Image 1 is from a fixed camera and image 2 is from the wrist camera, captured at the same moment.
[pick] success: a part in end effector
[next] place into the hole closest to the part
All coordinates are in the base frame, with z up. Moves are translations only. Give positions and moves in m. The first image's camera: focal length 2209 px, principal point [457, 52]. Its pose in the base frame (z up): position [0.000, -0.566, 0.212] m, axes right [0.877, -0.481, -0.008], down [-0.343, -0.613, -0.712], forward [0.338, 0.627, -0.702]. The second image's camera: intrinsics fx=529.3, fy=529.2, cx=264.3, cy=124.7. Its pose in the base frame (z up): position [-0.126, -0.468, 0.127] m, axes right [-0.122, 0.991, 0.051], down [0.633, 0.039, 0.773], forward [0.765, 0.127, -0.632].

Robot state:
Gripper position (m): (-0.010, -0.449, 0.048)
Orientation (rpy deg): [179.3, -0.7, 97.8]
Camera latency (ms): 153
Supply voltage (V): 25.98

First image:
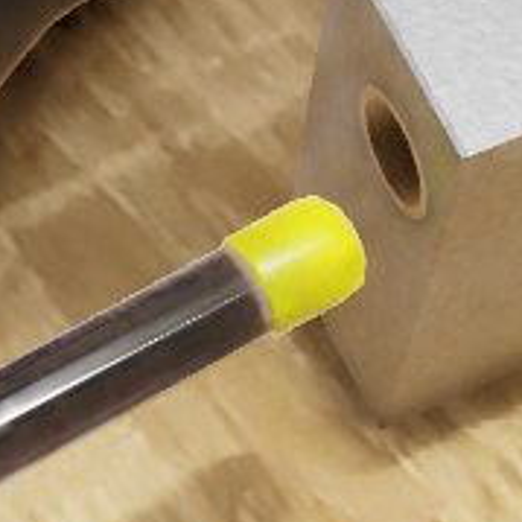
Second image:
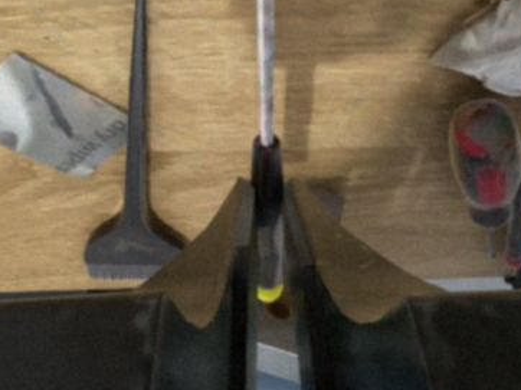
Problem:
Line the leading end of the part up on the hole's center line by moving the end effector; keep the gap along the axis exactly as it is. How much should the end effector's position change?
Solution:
(0.000, 0.006, 0.002)
